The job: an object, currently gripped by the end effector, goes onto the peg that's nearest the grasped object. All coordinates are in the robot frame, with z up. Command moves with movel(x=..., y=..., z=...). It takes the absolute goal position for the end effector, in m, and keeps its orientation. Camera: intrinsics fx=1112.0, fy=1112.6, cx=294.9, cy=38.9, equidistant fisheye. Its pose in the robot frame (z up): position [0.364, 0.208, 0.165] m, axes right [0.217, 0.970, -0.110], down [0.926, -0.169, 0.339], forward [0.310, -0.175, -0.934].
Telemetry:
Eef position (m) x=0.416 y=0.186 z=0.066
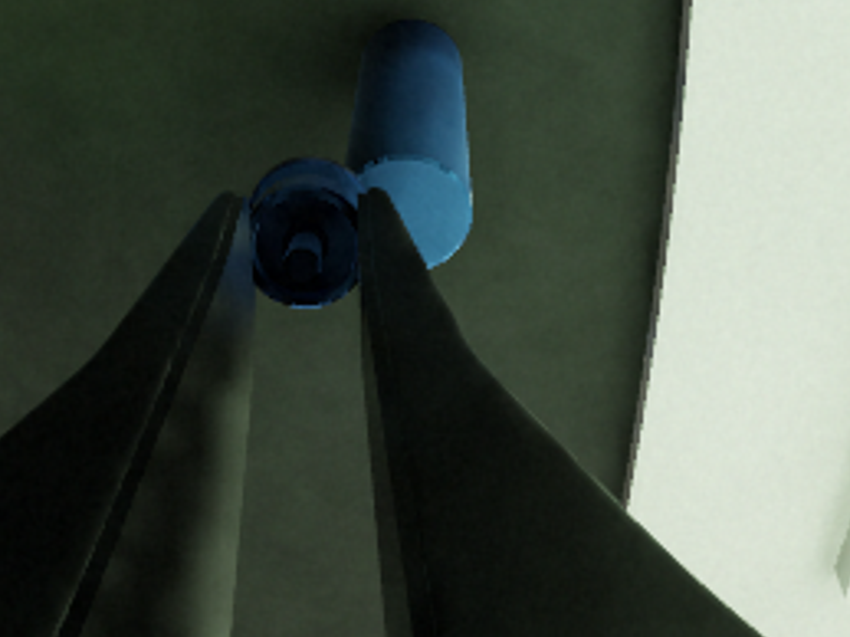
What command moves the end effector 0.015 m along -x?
movel(x=0.401, y=0.186, z=0.066)
